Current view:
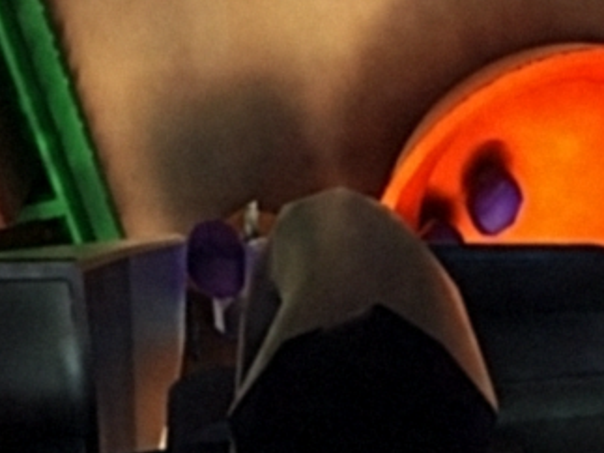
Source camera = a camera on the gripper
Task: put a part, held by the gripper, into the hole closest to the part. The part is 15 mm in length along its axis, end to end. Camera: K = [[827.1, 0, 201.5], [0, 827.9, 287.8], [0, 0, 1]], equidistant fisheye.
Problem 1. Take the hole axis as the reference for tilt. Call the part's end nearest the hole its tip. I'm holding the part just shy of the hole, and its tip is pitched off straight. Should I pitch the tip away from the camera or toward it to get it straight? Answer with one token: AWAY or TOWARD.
AWAY

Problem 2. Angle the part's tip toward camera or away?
away
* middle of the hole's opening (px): (254, 301)
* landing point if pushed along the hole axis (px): (231, 295)
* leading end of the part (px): (228, 288)
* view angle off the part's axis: 47°
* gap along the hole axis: 2.7 mm

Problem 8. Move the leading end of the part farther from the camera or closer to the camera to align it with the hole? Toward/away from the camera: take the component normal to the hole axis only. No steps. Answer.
closer

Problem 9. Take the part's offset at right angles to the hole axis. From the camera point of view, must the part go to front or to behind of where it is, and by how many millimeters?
To front, 3.3 mm
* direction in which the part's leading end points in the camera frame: [0.28, 0.69, 0.67]
